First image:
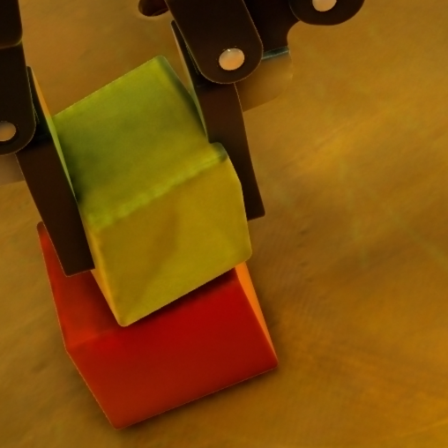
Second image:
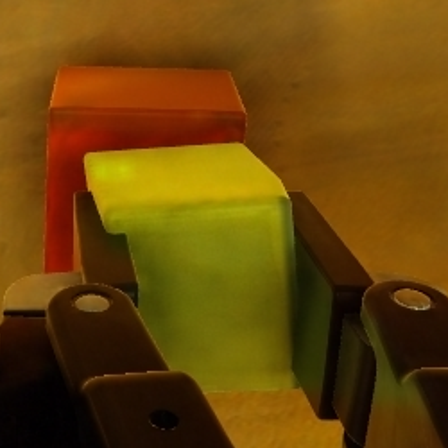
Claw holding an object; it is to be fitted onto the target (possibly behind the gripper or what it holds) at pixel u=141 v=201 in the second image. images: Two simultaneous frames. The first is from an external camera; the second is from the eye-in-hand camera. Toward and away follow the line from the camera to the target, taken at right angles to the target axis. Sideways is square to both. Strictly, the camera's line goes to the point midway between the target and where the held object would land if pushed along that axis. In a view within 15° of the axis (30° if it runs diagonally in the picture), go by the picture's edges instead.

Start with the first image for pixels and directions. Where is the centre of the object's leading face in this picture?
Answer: x=158, y=241
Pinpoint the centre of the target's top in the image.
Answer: x=133, y=250
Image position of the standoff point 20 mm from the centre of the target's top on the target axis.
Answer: x=101, y=186
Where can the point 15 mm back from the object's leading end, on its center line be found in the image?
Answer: x=134, y=191
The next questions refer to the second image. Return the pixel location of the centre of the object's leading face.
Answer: x=171, y=227
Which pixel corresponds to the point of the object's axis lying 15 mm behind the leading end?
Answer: x=178, y=264
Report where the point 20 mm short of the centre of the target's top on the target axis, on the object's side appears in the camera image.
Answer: x=146, y=250
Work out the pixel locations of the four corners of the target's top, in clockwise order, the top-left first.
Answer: x=44, y=106, x=249, y=112, x=233, y=292, x=42, y=284
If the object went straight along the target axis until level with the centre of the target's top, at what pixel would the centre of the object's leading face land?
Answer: x=170, y=219
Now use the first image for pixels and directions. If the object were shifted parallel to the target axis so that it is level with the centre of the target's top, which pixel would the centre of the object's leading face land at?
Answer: x=163, y=252
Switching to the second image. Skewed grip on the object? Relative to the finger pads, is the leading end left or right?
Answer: right
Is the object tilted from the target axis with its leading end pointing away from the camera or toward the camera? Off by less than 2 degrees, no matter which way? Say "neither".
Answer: neither
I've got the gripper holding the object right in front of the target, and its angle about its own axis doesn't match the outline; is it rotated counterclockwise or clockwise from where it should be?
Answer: It's rotated 9° counterclockwise from where it should be.
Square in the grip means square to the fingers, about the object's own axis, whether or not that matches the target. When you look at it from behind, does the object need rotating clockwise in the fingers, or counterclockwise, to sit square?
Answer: clockwise
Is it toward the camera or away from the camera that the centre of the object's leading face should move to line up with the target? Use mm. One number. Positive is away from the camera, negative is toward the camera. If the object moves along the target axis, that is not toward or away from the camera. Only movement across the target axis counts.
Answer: -4
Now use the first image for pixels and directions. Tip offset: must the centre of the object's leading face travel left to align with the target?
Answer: yes
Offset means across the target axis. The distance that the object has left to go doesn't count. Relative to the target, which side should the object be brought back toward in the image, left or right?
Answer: Left
